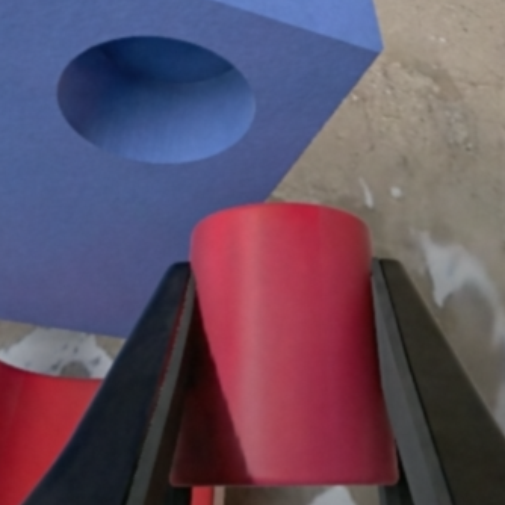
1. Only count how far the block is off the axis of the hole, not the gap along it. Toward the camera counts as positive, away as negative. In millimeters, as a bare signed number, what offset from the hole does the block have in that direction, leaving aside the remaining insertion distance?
-16.4
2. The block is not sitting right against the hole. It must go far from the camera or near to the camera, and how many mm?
Near to the camera, by 16.4 mm.
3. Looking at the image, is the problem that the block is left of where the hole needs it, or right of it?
It's right of it.
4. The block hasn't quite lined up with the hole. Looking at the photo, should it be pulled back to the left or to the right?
It should be pulled back to the left.
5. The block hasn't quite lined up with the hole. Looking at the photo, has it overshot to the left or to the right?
It has overshot to the right.
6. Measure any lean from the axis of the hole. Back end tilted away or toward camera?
away
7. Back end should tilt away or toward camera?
toward
